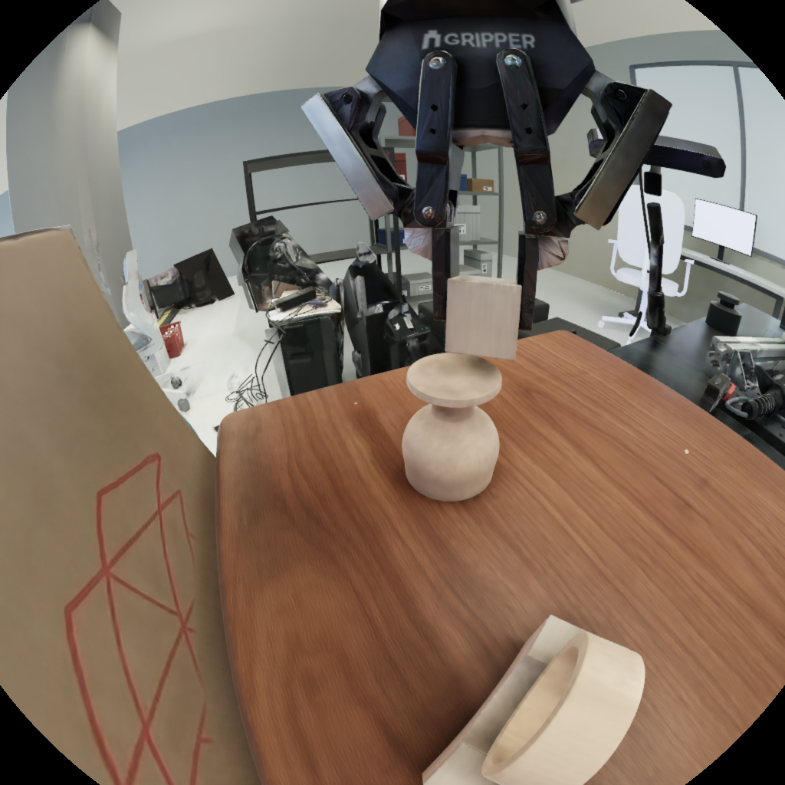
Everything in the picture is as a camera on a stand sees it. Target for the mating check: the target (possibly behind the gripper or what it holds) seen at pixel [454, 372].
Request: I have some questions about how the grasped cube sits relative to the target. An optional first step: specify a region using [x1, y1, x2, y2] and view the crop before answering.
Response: [340, 210, 620, 490]
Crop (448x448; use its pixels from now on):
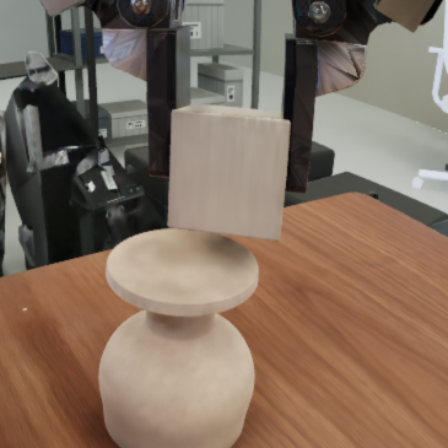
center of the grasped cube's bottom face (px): (228, 220)
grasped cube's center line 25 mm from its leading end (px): (235, 127)
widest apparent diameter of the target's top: 152 px
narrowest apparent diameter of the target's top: 76 px
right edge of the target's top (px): (259, 266)
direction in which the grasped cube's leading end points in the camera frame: [-0.01, 0.91, 0.41]
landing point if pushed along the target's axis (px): (226, 249)
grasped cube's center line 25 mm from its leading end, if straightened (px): (233, 130)
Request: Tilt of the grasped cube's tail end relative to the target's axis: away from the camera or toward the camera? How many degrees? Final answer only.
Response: away, 9.0°
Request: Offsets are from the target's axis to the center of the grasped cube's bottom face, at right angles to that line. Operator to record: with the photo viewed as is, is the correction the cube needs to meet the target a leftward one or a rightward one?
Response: Leftward
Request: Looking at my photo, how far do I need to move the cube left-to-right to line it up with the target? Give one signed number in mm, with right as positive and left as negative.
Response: -12 mm
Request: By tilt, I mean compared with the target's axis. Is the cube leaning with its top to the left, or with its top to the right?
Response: Top to the right
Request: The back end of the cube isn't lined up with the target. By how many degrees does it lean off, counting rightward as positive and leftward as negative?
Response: +1.6°
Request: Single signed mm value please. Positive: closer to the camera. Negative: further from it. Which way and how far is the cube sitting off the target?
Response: -8
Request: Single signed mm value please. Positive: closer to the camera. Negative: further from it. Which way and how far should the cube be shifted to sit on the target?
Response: 8
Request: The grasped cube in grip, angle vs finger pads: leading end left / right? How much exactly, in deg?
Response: left, 0.7°
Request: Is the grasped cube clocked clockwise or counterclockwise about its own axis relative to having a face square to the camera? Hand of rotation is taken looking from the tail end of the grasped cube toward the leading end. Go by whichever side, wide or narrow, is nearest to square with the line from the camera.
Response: clockwise
